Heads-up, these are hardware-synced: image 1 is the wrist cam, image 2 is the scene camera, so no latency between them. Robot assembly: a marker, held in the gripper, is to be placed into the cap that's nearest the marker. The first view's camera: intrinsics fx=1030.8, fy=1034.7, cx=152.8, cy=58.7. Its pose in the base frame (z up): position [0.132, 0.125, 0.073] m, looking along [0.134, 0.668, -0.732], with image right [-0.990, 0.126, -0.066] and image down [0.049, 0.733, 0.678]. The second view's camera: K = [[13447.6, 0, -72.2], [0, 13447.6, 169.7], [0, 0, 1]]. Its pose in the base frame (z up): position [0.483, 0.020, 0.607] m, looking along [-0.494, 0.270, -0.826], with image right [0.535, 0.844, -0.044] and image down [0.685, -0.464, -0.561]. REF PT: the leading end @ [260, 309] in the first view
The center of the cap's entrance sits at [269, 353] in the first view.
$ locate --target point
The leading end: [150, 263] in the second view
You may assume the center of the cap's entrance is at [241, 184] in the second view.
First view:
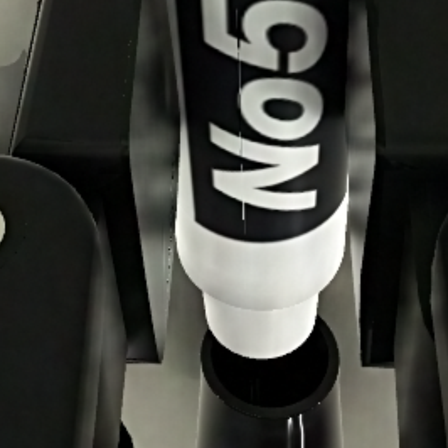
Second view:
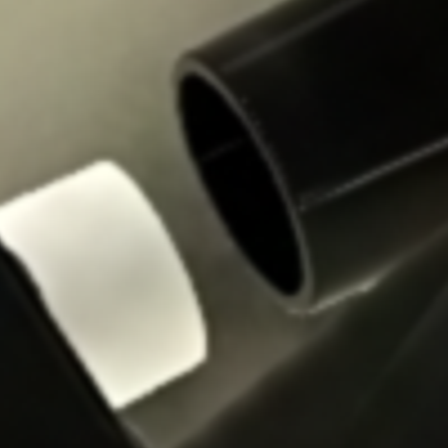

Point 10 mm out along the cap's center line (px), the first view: [269, 302]
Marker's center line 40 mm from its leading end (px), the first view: [257, 37]
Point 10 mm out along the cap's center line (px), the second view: [79, 264]
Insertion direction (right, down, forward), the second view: [0.87, -0.42, 0.25]
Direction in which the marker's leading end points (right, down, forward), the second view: [0.87, -0.43, 0.25]
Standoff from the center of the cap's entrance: 6 mm
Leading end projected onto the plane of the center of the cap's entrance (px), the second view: [251, 213]
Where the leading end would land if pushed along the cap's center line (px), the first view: [260, 341]
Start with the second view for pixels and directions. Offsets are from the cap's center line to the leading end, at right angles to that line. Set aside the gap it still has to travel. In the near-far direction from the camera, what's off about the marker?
It's too far from the camera.
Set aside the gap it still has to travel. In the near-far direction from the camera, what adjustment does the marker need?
Move it nearer the camera.
